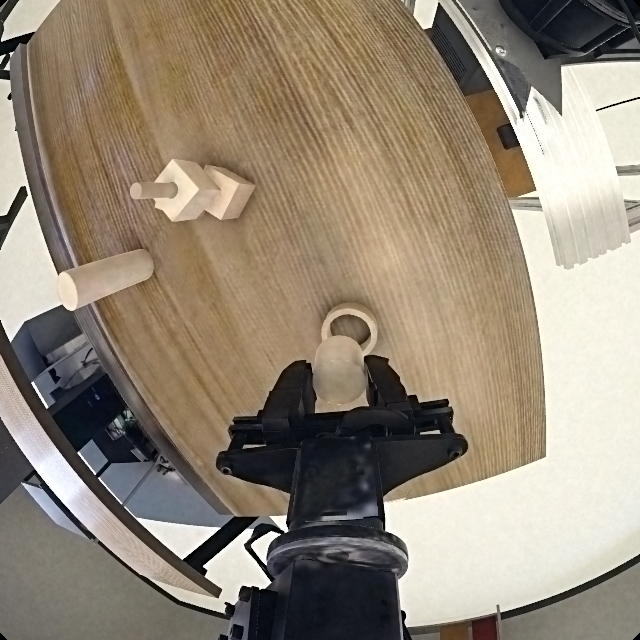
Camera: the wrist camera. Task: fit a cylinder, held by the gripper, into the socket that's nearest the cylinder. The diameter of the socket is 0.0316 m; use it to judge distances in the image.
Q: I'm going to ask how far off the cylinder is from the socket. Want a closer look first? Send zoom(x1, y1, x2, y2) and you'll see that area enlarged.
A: zoom(290, 280, 400, 390)
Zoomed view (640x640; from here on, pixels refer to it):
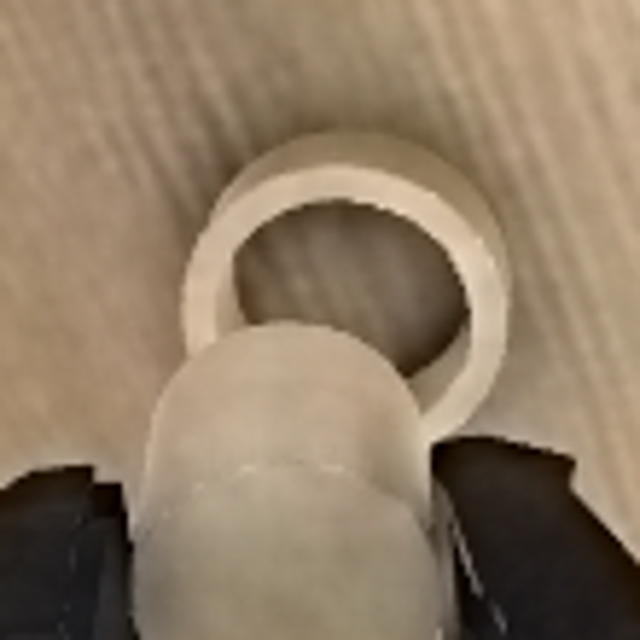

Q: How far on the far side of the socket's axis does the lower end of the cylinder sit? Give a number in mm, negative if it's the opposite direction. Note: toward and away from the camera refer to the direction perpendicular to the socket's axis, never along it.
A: -1.0

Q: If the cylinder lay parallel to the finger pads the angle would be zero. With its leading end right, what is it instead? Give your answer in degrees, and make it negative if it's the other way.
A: 0

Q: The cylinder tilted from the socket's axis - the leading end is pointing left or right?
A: left

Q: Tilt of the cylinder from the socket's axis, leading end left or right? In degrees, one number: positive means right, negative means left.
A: -7

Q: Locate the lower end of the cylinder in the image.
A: (286, 446)

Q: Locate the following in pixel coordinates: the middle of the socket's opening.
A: (342, 322)

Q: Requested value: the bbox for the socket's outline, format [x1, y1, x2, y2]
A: [215, 201, 470, 436]

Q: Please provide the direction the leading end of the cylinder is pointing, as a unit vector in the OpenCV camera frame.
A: [0.05, -0.36, 0.93]

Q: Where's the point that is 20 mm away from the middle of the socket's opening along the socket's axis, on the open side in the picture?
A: (325, 392)

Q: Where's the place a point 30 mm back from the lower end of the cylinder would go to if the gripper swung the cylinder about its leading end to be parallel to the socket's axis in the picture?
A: (244, 597)

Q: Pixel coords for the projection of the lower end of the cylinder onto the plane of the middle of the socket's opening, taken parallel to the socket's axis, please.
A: (324, 310)
